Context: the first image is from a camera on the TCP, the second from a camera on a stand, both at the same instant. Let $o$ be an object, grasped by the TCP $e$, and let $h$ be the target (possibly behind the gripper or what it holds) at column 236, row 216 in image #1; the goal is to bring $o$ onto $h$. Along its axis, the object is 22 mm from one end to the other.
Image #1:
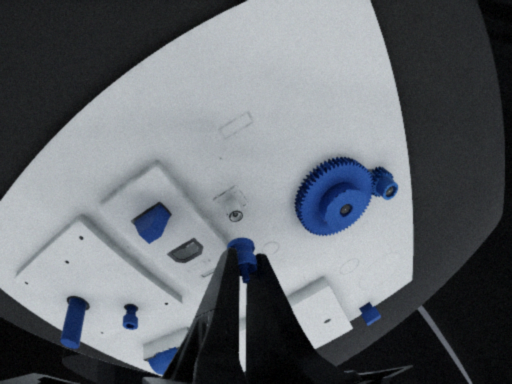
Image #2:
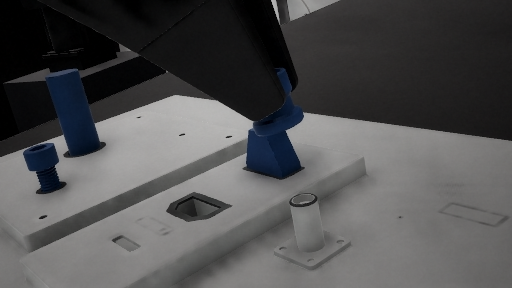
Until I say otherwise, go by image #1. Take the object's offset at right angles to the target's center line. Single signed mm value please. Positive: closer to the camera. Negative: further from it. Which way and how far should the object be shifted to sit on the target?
1.8
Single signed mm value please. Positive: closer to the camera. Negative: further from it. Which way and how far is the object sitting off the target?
-1.8
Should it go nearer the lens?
Yes
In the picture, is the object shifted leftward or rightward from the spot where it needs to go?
It's shifted leftward.
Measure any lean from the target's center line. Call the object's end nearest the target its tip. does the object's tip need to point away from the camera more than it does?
yes
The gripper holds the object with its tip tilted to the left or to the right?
The tip is tilted to the right.
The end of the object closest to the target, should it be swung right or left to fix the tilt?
It should be swung left.
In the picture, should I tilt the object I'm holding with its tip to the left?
Yes
